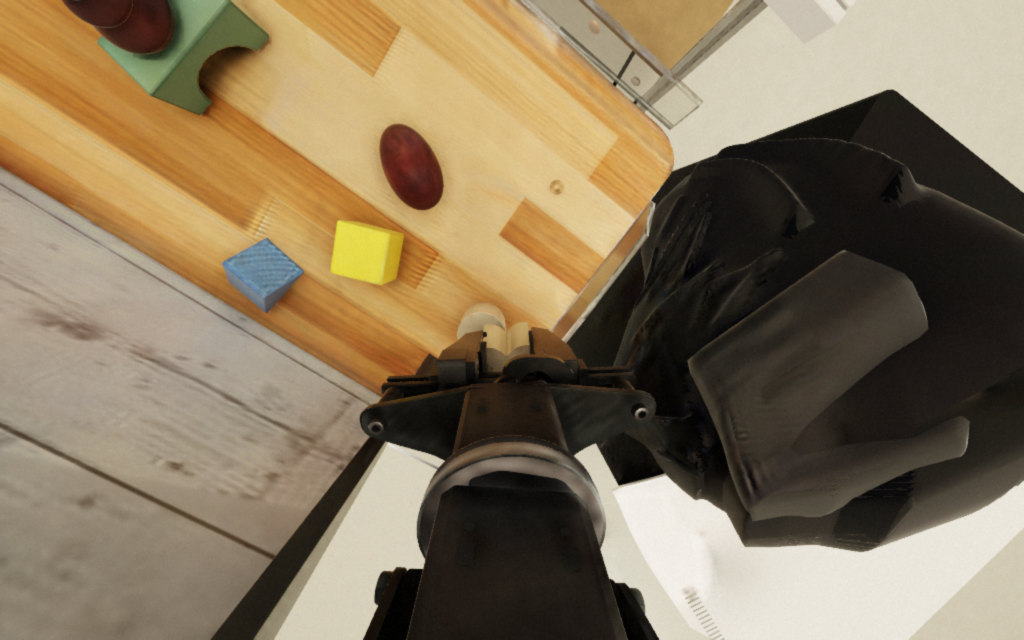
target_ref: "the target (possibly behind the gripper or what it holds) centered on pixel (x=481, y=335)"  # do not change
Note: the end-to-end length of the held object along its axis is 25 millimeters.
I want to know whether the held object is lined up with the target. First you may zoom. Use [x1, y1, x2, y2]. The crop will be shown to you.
[420, 290, 590, 460]
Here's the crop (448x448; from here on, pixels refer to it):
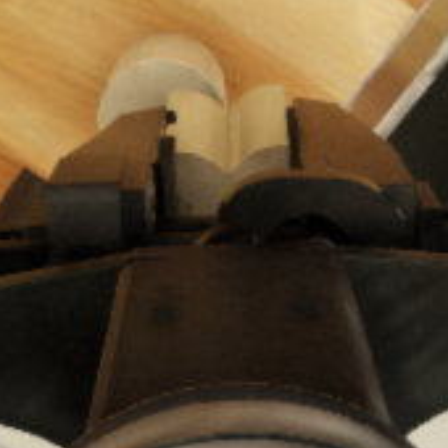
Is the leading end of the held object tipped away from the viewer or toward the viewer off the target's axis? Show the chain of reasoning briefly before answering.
If it were straight, the held object would be seen about 18° from end-on
It's seen about 29° from end-on
Its tail end leans 29 - 18 = 11° away from the viewer, so its leading end points toward the viewer
Answer: Toward
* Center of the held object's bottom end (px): (229, 139)
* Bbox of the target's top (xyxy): [97, 59, 226, 181]
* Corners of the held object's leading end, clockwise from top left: (166, 90), (284, 82), (289, 185), (177, 192)
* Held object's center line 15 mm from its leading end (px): (230, 176)
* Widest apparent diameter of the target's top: 129 px
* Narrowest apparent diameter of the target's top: 121 px
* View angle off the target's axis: 17°
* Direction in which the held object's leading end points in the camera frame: [-0.03, -0.42, 0.91]
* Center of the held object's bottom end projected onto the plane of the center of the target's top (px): (228, 120)
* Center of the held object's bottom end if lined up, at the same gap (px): (158, 139)
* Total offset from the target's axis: 14.8 mm
